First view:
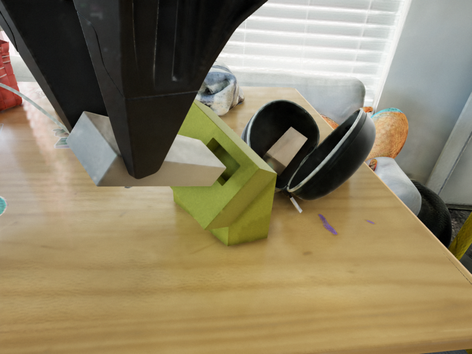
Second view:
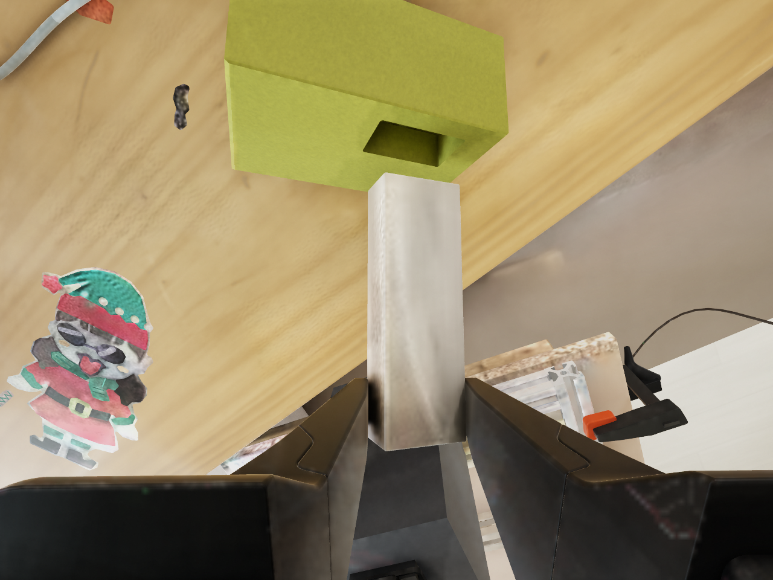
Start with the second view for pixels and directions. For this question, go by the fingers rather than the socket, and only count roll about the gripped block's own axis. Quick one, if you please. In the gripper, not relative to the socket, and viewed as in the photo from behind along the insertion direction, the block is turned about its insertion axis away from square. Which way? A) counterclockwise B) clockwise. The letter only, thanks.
B

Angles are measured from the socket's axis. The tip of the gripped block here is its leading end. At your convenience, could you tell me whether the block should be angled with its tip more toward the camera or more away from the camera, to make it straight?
Away

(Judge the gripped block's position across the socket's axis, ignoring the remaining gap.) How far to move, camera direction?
3 mm toward the camera.

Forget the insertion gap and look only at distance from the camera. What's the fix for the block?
Move it toward the camera.

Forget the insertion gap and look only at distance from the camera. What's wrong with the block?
Too far from the camera.
